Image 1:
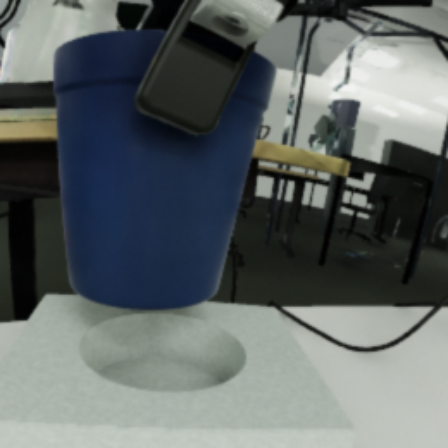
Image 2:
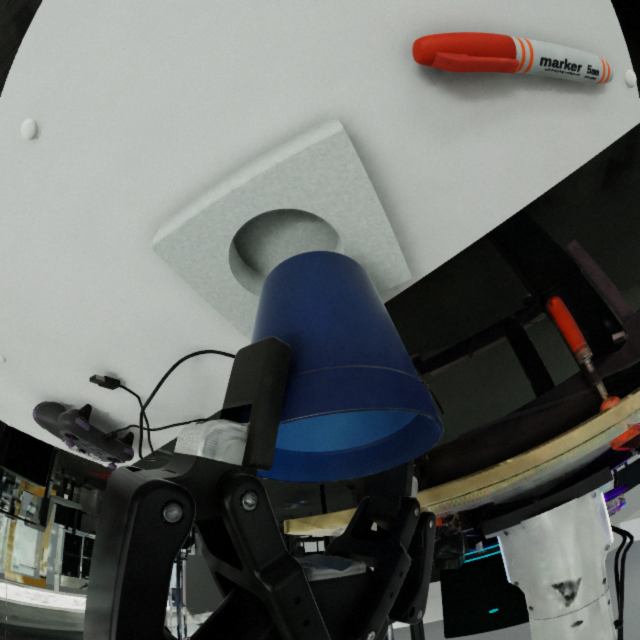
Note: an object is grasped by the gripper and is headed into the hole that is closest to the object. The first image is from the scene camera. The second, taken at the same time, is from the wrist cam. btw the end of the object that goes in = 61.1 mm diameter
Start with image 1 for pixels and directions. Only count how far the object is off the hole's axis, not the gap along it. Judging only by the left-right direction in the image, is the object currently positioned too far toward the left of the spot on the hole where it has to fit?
Yes

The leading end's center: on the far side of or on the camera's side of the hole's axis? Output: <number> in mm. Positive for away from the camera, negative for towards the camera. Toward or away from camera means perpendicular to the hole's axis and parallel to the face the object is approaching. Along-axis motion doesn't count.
15.2

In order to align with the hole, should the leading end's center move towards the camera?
yes

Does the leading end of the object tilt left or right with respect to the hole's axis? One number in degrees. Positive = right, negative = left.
0
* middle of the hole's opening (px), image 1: (163, 345)
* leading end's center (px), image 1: (143, 285)
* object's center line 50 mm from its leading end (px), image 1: (154, 153)
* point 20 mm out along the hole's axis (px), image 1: (167, 294)
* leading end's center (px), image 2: (316, 294)
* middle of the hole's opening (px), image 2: (286, 260)
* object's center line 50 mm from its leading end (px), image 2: (327, 376)
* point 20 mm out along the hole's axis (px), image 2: (286, 284)
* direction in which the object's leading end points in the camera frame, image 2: [-0.10, -0.73, 0.68]
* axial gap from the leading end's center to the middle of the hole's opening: 17.8 mm
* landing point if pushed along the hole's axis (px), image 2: (314, 272)
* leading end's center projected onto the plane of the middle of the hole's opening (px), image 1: (141, 327)

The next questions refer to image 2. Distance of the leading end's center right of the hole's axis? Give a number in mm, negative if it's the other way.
14.4

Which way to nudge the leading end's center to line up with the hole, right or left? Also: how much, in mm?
left, 14.4 mm
